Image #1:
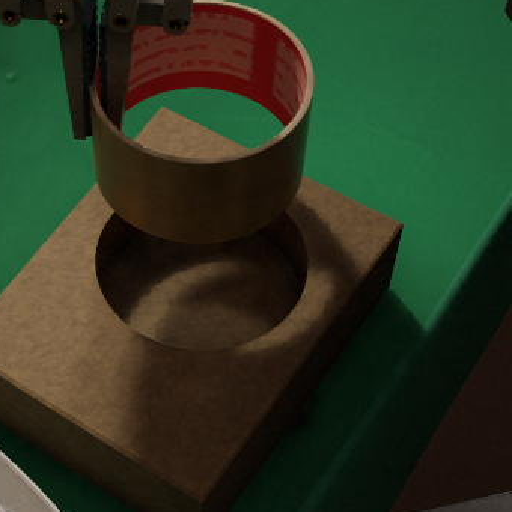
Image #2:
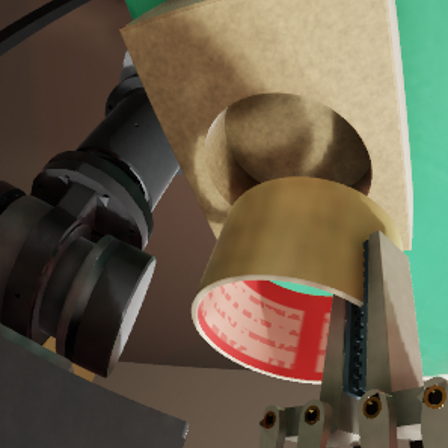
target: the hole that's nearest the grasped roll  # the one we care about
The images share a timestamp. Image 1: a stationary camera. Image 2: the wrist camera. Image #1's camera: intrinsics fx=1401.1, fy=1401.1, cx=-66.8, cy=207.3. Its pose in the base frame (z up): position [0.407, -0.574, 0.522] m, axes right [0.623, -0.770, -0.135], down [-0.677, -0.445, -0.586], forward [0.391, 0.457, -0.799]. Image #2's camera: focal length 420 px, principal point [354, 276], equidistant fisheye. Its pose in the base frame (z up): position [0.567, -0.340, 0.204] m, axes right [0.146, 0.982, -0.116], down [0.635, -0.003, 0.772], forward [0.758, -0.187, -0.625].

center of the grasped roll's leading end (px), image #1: [197, 160]
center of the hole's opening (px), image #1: [200, 259]
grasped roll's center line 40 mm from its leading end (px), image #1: [199, 93]
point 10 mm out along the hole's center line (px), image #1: [200, 245]
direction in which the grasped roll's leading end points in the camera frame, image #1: [0.13, 0.60, 0.79]
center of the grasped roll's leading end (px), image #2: [312, 246]
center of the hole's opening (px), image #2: [285, 170]
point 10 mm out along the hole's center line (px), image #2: [280, 183]
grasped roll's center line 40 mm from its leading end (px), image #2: [295, 321]
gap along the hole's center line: 31 mm
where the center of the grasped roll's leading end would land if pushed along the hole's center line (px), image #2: [324, 201]
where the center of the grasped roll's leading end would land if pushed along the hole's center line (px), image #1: [196, 207]
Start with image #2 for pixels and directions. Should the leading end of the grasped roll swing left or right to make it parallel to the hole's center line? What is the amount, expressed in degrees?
right, 1 degree
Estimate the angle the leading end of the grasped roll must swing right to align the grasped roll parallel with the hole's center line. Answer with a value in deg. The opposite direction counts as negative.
+1
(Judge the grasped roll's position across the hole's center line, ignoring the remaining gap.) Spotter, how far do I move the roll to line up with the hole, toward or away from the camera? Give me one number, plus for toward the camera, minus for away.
+12 mm
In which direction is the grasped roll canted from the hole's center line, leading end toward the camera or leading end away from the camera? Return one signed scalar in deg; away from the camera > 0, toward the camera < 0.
-1
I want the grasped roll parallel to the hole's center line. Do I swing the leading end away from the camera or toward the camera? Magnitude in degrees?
away, 1 degree
